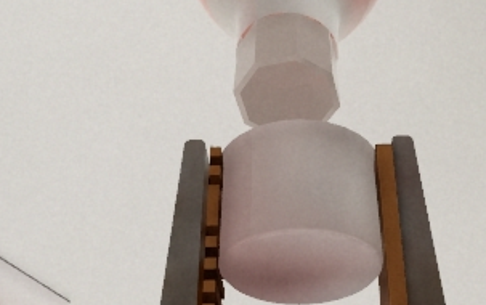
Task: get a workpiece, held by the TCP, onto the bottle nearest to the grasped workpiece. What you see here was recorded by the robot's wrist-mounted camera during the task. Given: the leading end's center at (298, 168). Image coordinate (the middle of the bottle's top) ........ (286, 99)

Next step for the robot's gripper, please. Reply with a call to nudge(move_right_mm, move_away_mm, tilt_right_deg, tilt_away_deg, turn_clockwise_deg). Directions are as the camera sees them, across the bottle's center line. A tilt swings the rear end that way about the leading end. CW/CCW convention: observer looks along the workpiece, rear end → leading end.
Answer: nudge(-2.3, 2.1, 0, -14, 0)
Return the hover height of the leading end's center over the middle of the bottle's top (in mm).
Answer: 25.8
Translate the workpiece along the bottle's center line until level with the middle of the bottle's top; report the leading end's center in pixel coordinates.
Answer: (297, 91)
